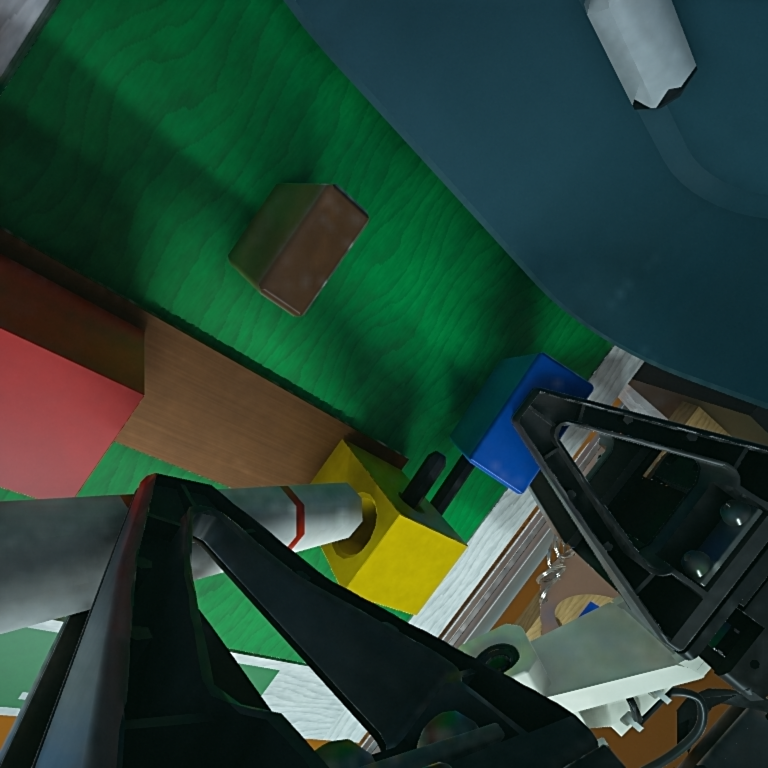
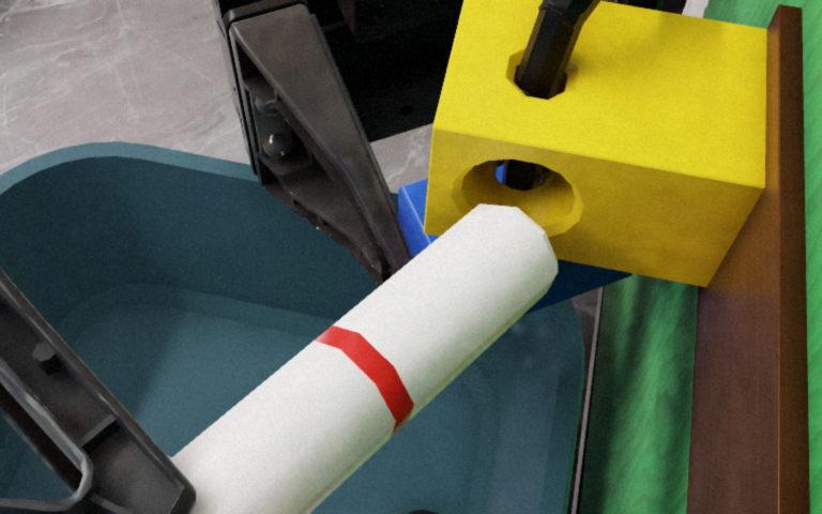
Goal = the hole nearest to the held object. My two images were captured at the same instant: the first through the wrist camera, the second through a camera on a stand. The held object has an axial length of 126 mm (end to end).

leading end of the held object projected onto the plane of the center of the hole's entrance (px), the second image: (526, 211)
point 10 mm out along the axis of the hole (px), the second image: (508, 247)
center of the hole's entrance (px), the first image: (353, 524)
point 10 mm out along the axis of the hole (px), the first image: (331, 515)
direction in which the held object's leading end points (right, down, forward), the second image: [0.69, -0.57, 0.45]
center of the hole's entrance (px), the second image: (516, 201)
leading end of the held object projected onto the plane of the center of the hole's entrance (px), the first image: (355, 515)
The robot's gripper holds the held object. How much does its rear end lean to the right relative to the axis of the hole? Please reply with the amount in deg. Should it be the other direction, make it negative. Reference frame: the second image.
-32
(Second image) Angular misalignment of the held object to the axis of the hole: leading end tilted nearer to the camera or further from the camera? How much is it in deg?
4° further
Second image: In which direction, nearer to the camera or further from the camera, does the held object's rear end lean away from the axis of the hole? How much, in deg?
4° nearer
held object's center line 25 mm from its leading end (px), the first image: (300, 515)
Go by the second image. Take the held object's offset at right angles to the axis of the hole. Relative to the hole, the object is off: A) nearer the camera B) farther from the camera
B
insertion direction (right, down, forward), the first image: [0.70, 0.46, 0.55]
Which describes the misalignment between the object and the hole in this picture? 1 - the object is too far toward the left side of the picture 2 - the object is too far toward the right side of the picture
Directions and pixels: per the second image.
2
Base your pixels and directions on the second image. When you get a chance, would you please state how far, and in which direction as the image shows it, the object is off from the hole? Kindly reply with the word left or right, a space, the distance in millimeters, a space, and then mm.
right 1.9 mm
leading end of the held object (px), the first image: (341, 509)
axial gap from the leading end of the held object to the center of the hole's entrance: 6.8 mm
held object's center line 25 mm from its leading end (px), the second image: (422, 328)
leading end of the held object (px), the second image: (520, 242)
